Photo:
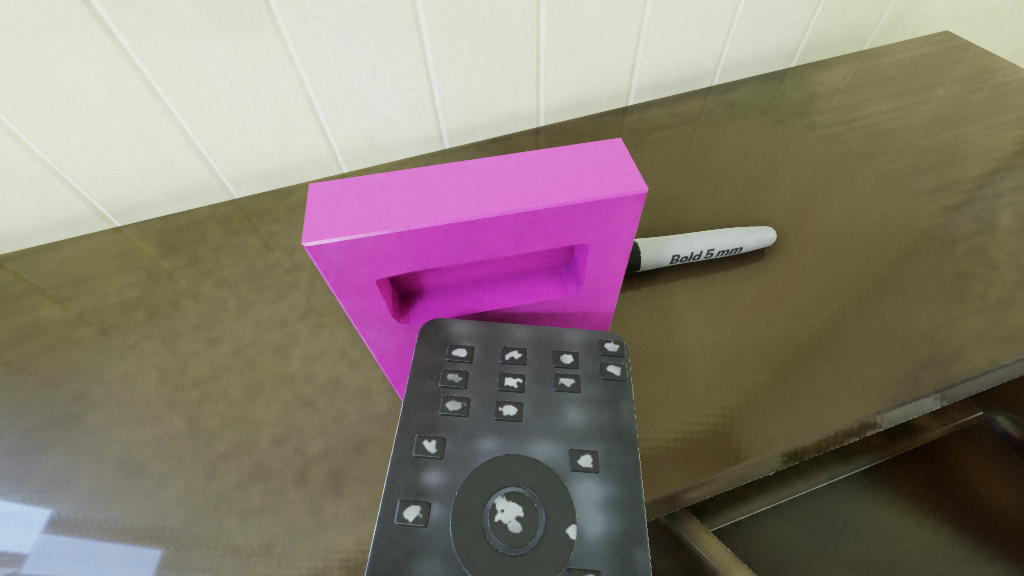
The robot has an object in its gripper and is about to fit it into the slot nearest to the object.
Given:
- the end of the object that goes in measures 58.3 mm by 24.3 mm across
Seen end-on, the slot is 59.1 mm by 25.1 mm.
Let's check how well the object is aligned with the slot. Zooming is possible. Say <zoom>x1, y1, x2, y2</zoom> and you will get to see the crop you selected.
<zoom>330, 116, 790, 576</zoom>
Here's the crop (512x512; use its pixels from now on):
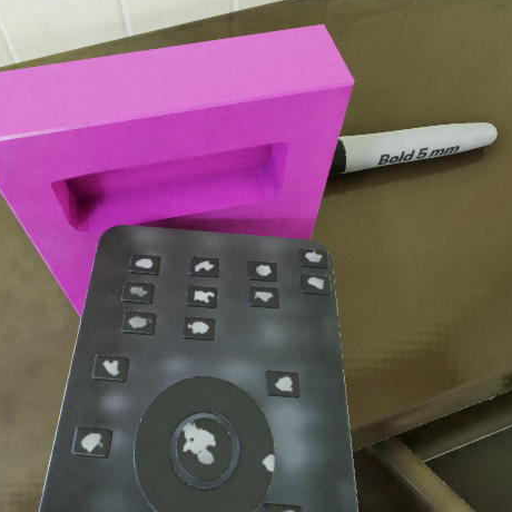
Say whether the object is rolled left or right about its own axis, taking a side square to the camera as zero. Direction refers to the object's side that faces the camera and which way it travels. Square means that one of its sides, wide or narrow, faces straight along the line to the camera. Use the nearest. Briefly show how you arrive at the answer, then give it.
Across its leading end, its midline runs from [113, 243] to [313, 259]
Square to the camera, that would run from [114, 245] to [314, 257]
So it's rolled about 2° right
=> Right
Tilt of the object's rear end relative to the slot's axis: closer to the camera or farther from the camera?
Closer
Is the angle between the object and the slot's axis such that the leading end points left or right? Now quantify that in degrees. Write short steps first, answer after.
Leading end at [213, 251]
50 mm back along its center line: [201, 460]
If it were straight, that would be at [259, 456]
The difference has a component of 57.4 px left
At about 4.76 px/mm, that's 57.4 / 4.76 = 12.1 mm
Its rear end leans asin(12.1 / 50) = 14° that way, so its leading end points right
=> 14° right
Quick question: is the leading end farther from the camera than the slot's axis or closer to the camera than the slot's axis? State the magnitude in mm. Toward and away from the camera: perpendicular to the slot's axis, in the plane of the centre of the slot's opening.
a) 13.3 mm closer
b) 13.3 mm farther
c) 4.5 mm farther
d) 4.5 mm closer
b
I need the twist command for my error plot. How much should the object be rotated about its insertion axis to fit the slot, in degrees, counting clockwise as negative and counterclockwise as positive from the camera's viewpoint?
5°
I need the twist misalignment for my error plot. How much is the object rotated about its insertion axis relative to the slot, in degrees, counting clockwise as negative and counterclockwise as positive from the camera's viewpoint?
-5°
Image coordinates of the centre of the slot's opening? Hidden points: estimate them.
[175, 190]
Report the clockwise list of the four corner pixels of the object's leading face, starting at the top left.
[109, 221], [323, 238], [304, 278], [117, 263]
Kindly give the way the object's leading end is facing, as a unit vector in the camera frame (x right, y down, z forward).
[0.06, -0.80, 0.59]
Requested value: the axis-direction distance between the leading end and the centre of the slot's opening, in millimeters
12.9
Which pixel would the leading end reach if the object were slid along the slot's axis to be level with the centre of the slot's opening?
[204, 212]
